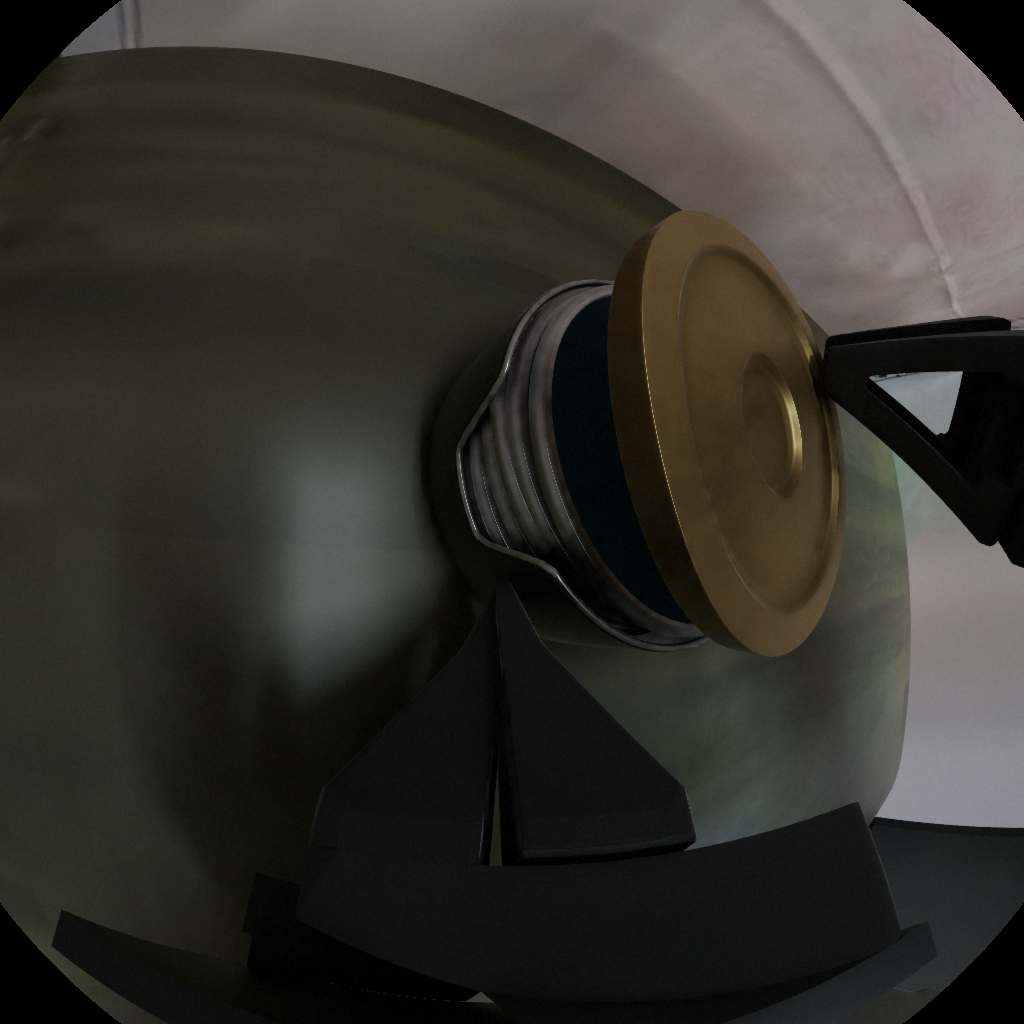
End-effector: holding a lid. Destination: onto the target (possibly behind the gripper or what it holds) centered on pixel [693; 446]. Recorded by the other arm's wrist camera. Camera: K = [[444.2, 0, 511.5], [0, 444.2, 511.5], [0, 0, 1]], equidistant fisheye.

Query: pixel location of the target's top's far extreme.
(763, 422)
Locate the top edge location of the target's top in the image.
(626, 282)
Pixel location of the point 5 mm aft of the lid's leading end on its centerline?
(773, 424)
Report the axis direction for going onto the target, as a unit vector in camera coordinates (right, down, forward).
[-0.49, 0.17, 0.85]
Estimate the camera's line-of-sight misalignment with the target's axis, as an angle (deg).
56
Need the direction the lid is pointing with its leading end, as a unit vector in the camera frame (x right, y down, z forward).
[-0.53, 0.06, 0.84]
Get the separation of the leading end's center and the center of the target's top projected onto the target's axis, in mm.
21.8
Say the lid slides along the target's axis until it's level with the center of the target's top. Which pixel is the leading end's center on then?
(692, 449)
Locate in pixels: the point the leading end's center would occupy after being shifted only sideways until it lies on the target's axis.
(757, 424)
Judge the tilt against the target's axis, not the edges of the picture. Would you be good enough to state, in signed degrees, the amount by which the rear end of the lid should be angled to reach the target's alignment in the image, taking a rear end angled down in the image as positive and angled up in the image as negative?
-7°
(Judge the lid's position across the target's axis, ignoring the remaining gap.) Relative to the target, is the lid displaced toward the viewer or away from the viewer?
Toward the viewer
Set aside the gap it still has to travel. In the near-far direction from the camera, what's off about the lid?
It's too near the camera.
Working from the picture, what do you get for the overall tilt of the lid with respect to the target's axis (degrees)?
7
